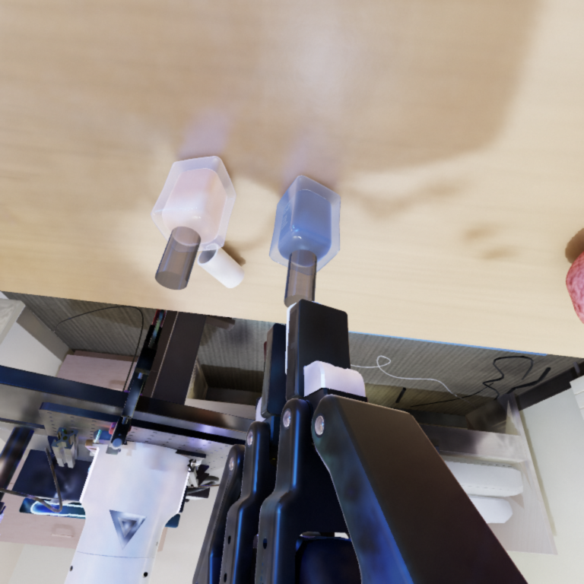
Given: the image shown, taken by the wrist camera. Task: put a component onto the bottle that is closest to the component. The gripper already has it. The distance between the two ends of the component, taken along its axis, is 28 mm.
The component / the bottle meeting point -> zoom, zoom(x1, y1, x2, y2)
zoom(240, 240, 340, 340)
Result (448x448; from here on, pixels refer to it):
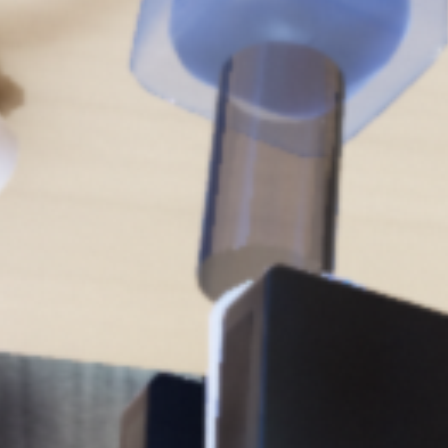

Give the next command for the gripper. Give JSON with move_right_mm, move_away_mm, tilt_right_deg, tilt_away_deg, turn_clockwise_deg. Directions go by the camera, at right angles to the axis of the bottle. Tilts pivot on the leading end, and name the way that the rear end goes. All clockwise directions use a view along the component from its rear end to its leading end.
{"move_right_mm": -3.7, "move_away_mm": -0.1, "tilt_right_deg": -3, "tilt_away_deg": 0, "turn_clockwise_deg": 0}
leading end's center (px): [301, 321]
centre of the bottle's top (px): [264, 283]
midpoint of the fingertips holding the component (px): [287, 367]
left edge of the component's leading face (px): [209, 319]
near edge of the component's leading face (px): [305, 271]
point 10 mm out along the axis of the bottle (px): [256, 375]
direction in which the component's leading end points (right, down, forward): [0.03, -0.82, 0.57]
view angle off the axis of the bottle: 57.5°
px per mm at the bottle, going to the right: 10.5
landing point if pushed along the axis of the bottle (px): [303, 287]
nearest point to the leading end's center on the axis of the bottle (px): [261, 318]
